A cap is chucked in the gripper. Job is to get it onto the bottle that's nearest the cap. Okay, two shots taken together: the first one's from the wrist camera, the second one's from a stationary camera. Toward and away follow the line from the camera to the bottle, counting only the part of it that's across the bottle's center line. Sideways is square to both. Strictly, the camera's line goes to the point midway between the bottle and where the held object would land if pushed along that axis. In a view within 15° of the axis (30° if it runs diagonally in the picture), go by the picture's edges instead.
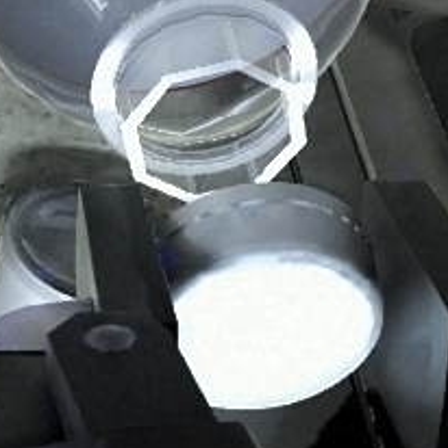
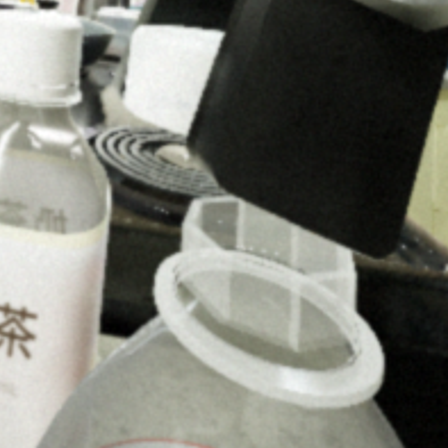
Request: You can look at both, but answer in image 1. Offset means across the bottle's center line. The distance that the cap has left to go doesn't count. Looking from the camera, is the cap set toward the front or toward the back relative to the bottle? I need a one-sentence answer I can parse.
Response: It is set toward the back.
